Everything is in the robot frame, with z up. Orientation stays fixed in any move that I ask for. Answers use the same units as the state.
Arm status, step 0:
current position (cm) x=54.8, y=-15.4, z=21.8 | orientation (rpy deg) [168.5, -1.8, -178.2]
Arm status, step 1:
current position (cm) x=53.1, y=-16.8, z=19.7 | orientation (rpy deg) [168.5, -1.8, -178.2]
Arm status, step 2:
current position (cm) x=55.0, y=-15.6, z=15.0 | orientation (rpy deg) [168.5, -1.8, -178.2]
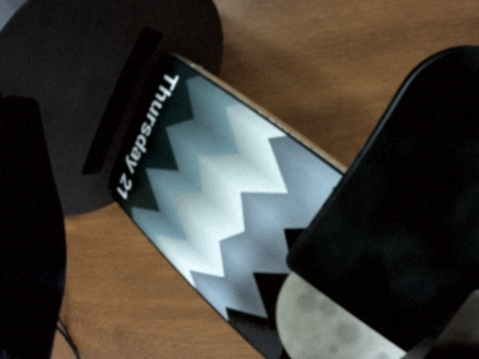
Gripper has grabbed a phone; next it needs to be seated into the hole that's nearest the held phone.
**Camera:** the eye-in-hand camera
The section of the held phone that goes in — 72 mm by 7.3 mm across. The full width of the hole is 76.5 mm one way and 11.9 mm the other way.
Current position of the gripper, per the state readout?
x=55.0, y=-15.6, z=15.0
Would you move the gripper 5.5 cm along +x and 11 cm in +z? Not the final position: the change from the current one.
x=5.5, y=0.0, z=11.0
